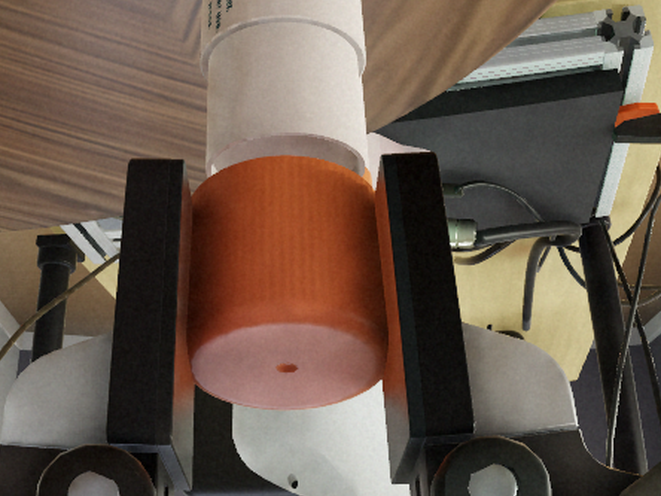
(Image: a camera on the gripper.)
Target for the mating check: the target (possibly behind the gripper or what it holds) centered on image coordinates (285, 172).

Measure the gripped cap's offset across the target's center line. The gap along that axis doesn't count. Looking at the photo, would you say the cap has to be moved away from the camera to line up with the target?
Yes
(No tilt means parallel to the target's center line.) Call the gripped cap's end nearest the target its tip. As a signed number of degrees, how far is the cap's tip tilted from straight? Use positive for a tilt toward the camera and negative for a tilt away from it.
-14°
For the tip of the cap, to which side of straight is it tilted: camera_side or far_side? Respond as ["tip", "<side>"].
["tip", "far_side"]
